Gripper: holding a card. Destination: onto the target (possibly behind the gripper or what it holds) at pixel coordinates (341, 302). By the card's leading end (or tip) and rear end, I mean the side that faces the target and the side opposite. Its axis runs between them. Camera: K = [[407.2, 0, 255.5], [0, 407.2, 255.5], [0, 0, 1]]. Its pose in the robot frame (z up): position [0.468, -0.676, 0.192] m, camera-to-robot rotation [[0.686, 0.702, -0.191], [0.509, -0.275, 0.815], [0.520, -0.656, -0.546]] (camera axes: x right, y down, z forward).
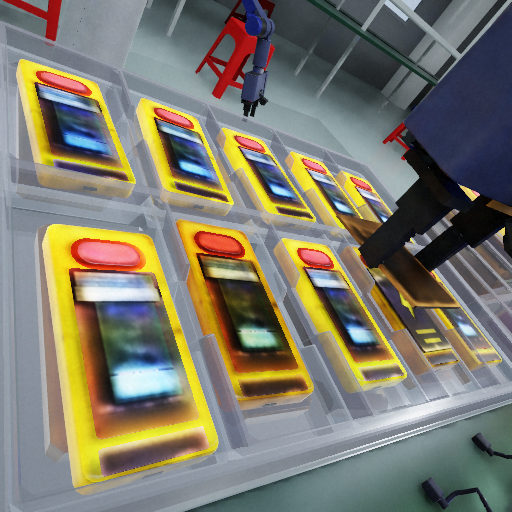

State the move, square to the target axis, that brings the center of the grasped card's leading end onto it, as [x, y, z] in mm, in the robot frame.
[-3.9, 1.6, 0.0]
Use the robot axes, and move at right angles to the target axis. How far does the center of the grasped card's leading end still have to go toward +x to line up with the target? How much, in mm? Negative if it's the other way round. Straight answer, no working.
-4
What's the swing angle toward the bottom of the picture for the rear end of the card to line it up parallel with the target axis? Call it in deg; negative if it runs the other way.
6
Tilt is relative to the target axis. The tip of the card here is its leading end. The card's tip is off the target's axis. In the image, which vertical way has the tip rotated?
Down
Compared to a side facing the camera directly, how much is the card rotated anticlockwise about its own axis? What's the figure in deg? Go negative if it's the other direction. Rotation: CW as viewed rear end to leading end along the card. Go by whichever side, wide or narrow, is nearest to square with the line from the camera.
-28
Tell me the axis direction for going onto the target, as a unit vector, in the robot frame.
[0.00, 0.00, -1.00]
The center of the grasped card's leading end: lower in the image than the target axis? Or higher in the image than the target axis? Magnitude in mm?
lower, 4 mm
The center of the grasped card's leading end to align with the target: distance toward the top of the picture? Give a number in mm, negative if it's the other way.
4
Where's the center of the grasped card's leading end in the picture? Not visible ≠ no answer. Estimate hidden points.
(395, 260)
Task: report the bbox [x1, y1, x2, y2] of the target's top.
[280, 236, 410, 384]
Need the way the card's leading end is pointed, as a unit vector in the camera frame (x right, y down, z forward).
[-0.46, 0.73, 0.50]
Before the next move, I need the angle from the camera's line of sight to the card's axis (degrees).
70 degrees
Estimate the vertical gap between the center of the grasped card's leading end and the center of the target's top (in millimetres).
54 mm
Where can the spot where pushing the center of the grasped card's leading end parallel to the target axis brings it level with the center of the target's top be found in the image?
(344, 306)
